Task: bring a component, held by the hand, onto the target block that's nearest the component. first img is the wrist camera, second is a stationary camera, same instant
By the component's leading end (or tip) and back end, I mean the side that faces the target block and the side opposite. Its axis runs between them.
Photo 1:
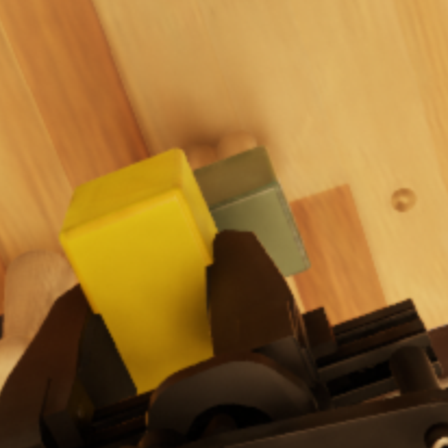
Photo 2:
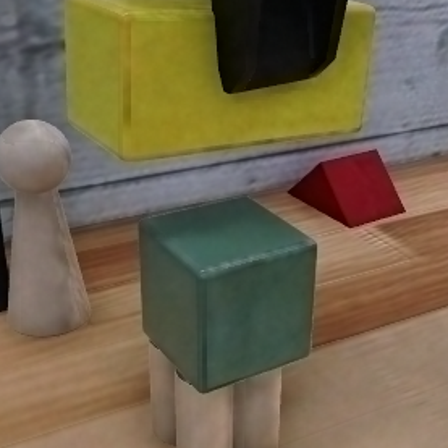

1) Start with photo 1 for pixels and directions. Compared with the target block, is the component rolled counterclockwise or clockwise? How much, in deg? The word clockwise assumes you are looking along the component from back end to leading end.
1 degree counterclockwise
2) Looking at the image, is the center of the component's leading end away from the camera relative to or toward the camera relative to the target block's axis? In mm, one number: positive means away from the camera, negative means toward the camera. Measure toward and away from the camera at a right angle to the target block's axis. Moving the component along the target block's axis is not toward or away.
-4.0
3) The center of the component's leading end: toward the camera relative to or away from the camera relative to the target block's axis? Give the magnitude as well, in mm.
4.0 mm toward
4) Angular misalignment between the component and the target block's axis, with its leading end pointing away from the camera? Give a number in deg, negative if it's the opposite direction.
+3
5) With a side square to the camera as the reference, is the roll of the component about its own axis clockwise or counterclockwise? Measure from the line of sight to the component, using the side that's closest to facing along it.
counterclockwise
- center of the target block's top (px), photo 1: (246, 245)
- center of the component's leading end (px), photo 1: (173, 269)
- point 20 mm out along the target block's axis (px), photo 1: (254, 284)
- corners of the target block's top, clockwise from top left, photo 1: (176, 219), (279, 181), (313, 271), (213, 306)
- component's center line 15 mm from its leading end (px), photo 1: (172, 299)
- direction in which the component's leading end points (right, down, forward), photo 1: [0.00, -0.21, 0.98]
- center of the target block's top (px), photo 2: (226, 228)
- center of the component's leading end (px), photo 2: (219, 130)
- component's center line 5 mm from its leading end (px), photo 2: (221, 108)
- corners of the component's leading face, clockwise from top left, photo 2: (65, 125), (292, 103), (364, 134), (122, 166)
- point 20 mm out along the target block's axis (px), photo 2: (226, 137)
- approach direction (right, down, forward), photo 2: [-0.04, 0.89, 0.45]
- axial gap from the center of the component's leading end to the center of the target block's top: 14.9 mm
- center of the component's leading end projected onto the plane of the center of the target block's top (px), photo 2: (219, 191)
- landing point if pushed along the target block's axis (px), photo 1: (172, 241)
